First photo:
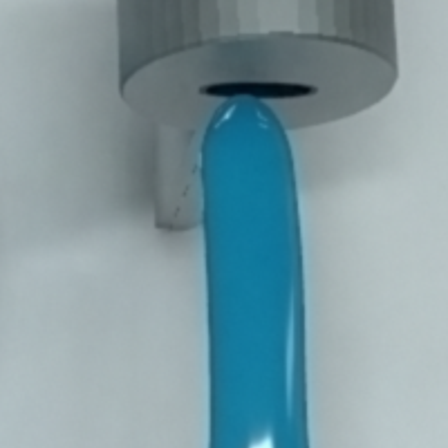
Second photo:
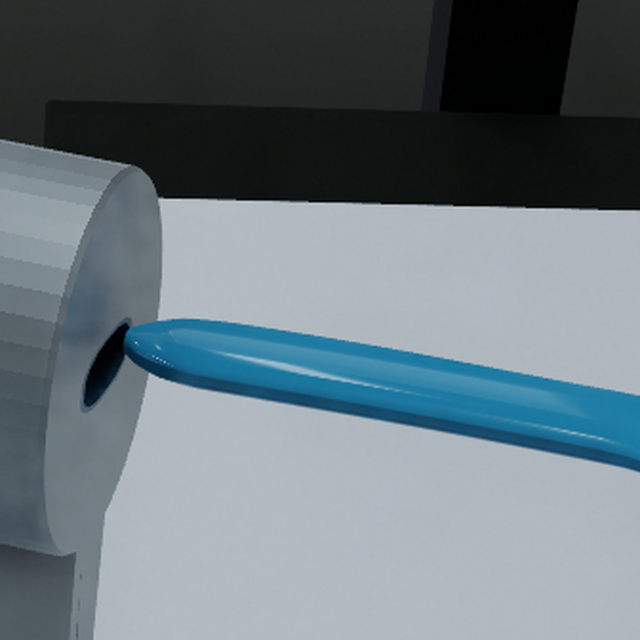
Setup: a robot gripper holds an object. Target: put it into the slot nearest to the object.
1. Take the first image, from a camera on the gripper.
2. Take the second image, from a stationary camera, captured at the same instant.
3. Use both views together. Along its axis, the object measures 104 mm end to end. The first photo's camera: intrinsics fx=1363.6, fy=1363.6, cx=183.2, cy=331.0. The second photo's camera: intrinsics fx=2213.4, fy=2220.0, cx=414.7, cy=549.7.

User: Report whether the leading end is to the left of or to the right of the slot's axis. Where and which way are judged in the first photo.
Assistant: left
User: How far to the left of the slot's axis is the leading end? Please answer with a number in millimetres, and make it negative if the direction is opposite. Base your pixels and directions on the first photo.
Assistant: +2.0
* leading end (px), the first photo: (243, 97)
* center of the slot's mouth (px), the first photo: (258, 90)
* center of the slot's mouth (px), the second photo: (107, 364)
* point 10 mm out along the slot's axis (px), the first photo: (262, 164)
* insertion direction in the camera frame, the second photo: [-0.97, -0.21, 0.09]
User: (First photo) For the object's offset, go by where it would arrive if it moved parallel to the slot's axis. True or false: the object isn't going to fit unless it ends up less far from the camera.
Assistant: False
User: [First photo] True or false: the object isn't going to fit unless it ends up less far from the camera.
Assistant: False
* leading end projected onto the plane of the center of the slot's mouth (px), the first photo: (242, 78)
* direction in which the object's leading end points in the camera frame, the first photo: [-0.04, -0.98, 0.20]
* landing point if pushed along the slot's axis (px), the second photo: (100, 333)
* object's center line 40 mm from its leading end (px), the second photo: (568, 418)
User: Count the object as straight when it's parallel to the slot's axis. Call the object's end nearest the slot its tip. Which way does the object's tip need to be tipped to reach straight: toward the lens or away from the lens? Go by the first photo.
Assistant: Toward the lens, by 2°.
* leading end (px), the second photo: (128, 339)
